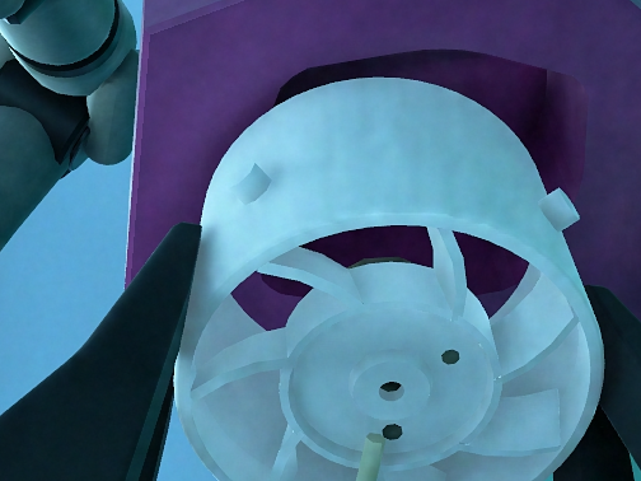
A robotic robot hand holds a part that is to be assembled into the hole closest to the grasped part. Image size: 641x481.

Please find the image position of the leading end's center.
(376, 235)
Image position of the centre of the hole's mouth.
(417, 192)
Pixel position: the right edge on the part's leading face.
(545, 199)
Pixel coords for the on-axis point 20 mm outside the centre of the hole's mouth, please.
(443, 290)
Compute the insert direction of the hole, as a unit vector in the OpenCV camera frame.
[-0.15, -0.65, 0.74]
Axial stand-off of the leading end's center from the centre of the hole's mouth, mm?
8 mm
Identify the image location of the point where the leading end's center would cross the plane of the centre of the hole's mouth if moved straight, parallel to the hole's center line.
(368, 197)
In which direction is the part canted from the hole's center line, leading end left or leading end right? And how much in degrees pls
3° right
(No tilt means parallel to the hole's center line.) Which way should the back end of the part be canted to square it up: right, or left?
It should be canted right.
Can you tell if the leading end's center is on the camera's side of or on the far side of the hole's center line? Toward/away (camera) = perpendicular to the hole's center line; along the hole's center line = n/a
camera's side
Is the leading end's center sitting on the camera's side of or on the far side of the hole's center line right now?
camera's side
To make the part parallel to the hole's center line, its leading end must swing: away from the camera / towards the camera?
towards
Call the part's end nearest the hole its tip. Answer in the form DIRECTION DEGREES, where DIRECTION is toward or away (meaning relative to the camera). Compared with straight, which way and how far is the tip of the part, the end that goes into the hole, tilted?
away 13
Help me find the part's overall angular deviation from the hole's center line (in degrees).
13
